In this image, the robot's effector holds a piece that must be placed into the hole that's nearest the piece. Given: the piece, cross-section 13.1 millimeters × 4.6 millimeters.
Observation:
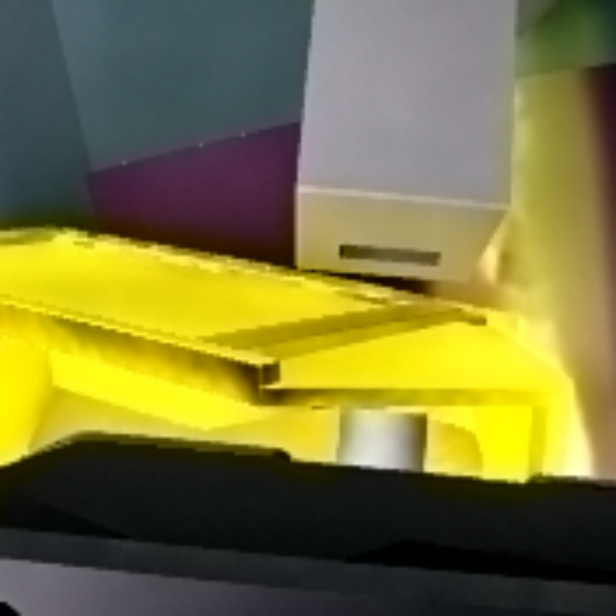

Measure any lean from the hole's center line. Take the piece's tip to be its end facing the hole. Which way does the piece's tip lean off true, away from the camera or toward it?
Away
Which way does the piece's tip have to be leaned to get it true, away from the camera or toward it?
Toward
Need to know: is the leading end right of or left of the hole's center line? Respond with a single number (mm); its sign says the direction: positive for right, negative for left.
0.6
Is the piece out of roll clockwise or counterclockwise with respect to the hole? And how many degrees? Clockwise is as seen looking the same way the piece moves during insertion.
Counterclockwise, 5.1 degrees
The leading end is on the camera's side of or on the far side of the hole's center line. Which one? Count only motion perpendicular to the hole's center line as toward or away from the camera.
Far side
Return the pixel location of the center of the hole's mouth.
[391, 255]
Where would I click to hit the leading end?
[384, 415]
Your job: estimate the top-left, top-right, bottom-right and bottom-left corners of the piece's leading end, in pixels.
[340, 407], [429, 414], [427, 423], [341, 416]
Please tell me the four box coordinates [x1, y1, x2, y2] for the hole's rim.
[338, 243, 445, 266]
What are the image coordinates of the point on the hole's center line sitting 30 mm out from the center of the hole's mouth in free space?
[378, 455]
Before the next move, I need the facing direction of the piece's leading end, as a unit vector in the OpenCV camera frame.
[0.08, -0.97, 0.21]
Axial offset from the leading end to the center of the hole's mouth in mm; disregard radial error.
23.5 mm
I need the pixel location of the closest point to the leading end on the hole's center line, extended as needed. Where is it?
[380, 410]
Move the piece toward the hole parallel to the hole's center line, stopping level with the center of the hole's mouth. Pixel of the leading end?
[394, 263]
